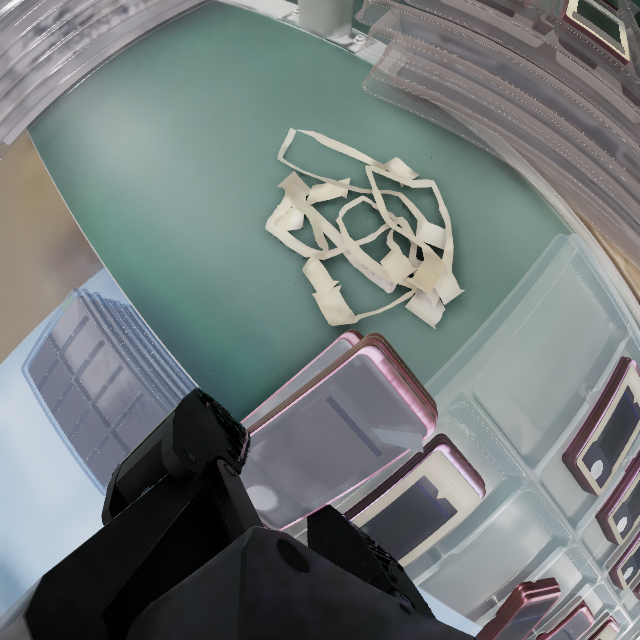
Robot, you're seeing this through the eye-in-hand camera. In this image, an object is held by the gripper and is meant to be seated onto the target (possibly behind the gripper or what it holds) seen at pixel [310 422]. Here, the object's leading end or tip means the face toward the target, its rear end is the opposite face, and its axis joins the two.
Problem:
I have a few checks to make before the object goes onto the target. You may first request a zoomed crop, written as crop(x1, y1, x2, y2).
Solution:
crop(120, 260, 450, 590)
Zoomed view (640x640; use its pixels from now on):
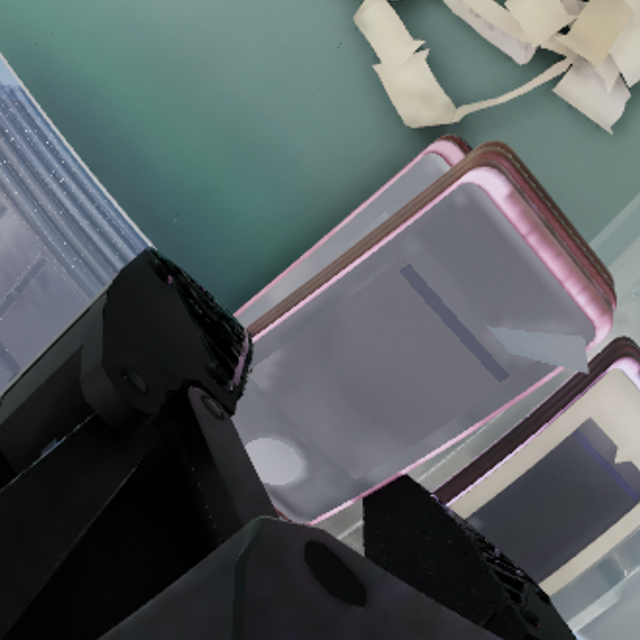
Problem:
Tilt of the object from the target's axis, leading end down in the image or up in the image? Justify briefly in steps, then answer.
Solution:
Leading end at x=392, y=340
10 mm back along its center line: x=390, y=359
If it were straight, that would be at x=392, y=349
The difference has a component of 10.0 px down in the image
At about 3.99 px/mm, that's 10.0 / 3.99 = 2.5 mm
Its rear end leans asin(2.5 / 10) = 14° that way, so its leading end points up in the image
Final answer: up
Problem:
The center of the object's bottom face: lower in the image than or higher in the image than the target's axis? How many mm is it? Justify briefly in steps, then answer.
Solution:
Leading end at x=392, y=340, target at x=370, y=316
Gap along the axis ≈ 20.8 mm
Pushed straight on, it lands at x=393, y=325
Its miss has a component of 9.8 px down in the image
Scale that way ≈ 3.39 px/mm
Offset = 9.8 / 3.39 = 2.9 mm
Final answer: lower, 2.9 mm
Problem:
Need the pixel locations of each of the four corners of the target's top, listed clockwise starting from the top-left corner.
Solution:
x=183, y=347, x=446, y=132, x=562, y=271, x=297, y=480
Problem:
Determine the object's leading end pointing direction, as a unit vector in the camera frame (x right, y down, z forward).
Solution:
[0.05, -0.11, 0.99]
